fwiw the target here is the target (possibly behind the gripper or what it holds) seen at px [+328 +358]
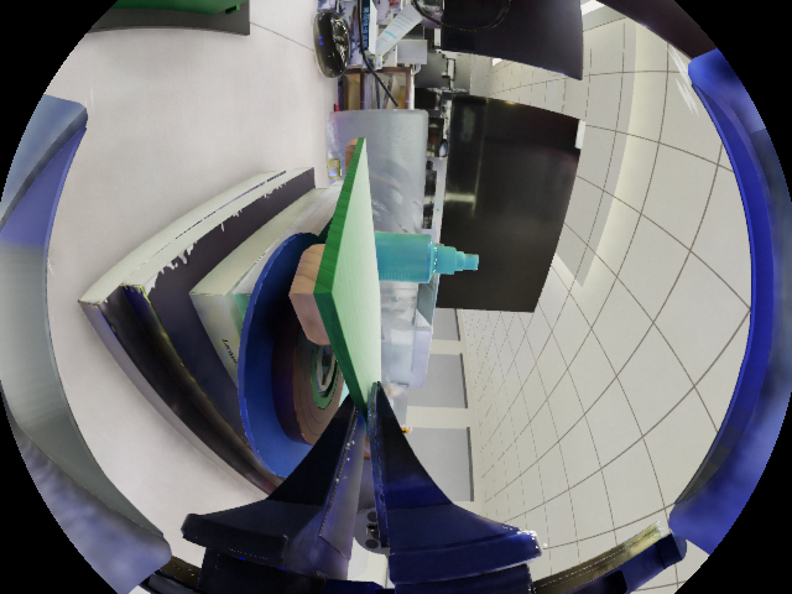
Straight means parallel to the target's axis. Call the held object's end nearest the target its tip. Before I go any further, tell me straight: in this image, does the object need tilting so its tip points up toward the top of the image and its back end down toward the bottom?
Yes
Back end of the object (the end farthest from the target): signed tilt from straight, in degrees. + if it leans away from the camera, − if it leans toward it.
2°
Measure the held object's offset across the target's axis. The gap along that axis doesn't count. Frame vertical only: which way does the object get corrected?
Toward the bottom
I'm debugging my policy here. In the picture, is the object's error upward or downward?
Upward
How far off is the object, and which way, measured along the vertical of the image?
33.9 mm toward the top
